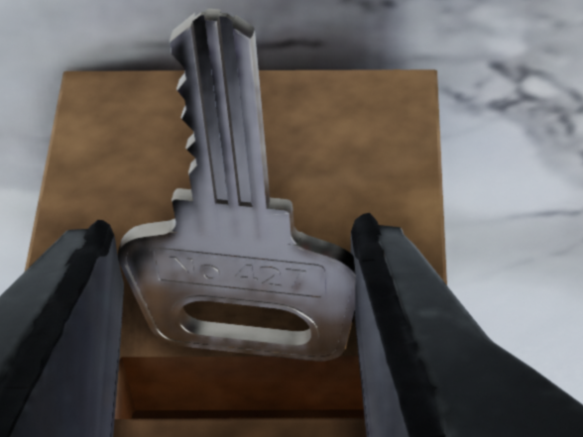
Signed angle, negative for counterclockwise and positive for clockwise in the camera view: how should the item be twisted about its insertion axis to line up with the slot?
-8°

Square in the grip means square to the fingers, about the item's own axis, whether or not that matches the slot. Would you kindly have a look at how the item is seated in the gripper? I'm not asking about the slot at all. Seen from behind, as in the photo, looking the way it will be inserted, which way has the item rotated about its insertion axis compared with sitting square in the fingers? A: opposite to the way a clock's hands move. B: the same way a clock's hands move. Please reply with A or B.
B

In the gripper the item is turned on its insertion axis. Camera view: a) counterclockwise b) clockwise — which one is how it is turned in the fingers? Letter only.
b

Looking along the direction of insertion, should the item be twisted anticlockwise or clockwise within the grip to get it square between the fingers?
anticlockwise

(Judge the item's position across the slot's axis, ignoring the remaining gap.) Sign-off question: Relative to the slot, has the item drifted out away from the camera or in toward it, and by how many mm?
Out away from the camera, 4.0 mm
